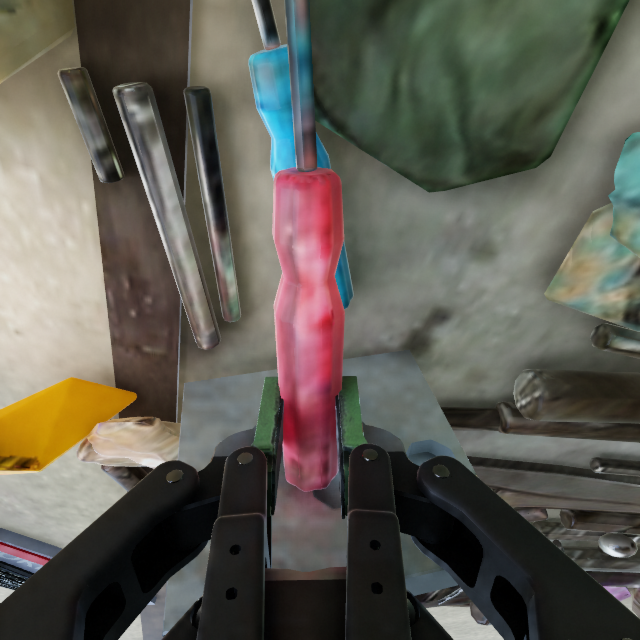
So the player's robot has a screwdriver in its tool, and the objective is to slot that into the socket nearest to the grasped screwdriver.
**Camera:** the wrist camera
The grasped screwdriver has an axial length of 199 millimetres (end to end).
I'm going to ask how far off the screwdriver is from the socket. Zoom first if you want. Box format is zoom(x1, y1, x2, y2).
zoom(170, 320, 440, 590)
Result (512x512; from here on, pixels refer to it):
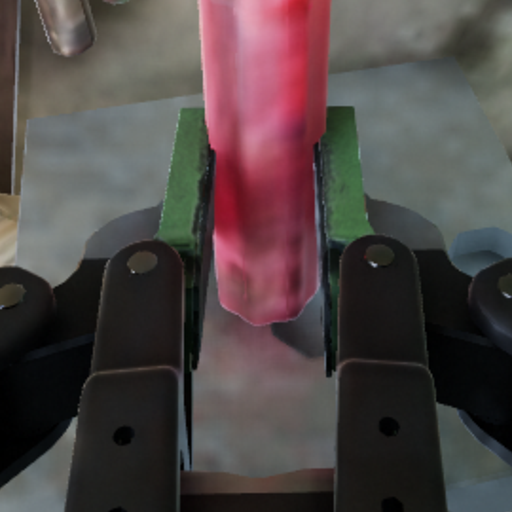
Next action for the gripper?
Tilt the screwdriver's back end 8 degrees nearer to the camera, pivoting on its leading end. Shift the screwdriver 11.8 mm to the right. Then guide it straight in.
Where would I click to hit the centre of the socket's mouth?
(318, 305)
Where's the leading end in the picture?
(267, 286)
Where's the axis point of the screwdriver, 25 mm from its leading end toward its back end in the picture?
(265, 207)
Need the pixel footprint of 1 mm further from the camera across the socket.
4.0
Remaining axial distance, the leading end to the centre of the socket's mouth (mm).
7.8 mm
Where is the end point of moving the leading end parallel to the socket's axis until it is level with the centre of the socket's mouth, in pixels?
(268, 304)
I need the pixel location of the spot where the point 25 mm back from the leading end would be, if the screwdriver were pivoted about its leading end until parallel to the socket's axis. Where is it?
(264, 221)
